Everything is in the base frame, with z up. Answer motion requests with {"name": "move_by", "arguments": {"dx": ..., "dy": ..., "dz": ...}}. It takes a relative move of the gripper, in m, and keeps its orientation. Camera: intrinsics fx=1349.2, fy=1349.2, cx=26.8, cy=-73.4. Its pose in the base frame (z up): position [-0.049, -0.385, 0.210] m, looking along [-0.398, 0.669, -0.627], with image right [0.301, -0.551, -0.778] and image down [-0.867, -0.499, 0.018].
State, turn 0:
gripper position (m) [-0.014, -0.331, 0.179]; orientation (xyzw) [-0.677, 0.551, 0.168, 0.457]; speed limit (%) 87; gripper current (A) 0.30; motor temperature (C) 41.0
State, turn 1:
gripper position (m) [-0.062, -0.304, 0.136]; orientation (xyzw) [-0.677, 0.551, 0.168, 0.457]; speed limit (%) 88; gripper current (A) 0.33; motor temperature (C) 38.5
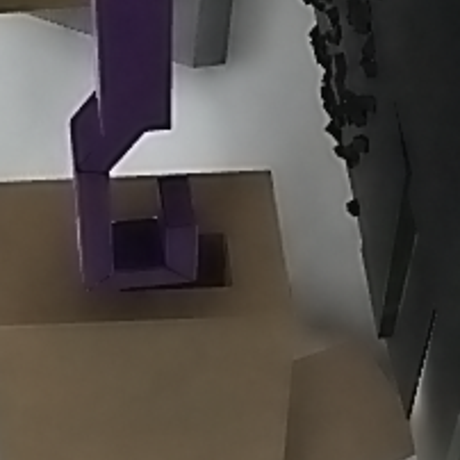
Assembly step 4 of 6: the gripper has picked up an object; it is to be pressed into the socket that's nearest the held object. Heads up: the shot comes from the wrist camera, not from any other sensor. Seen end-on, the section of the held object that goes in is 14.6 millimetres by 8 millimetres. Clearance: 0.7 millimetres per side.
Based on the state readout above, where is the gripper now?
[-0.062, -0.304, 0.136]
